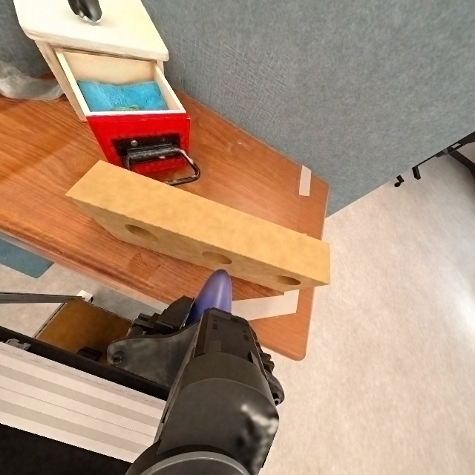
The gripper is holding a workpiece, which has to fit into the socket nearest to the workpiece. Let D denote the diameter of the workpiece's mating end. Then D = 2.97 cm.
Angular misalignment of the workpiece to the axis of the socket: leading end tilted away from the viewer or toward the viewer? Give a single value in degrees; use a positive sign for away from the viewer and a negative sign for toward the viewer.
+2
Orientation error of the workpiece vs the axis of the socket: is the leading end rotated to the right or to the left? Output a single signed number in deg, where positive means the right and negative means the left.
-1
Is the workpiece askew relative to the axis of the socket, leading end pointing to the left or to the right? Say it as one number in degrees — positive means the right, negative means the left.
-1
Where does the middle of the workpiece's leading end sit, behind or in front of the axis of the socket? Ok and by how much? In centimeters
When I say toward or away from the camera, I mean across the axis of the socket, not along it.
Unclear from this view: probably between 0.60 cm in front and 0.90 cm behind. I'd look again from closer, or from another side.
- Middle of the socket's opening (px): (216, 258)
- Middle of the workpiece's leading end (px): (223, 269)
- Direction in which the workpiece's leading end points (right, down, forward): [0.23, -0.85, 0.47]
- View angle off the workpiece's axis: 75 deg
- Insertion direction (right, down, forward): [0.25, -0.86, 0.44]
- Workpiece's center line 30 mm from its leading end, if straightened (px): (214, 298)
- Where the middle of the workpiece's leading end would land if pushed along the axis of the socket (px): (225, 261)
